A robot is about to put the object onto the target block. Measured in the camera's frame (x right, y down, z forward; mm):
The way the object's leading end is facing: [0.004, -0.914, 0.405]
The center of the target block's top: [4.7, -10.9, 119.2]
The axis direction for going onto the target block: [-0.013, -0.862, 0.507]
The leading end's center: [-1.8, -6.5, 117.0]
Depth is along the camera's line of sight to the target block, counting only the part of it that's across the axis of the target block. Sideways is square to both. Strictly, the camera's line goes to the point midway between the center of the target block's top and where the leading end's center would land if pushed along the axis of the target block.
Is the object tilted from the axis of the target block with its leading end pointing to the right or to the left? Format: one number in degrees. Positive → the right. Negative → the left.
1
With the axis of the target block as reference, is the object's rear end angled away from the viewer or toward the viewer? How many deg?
Away, 7 degrees
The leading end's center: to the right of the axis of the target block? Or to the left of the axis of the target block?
Left
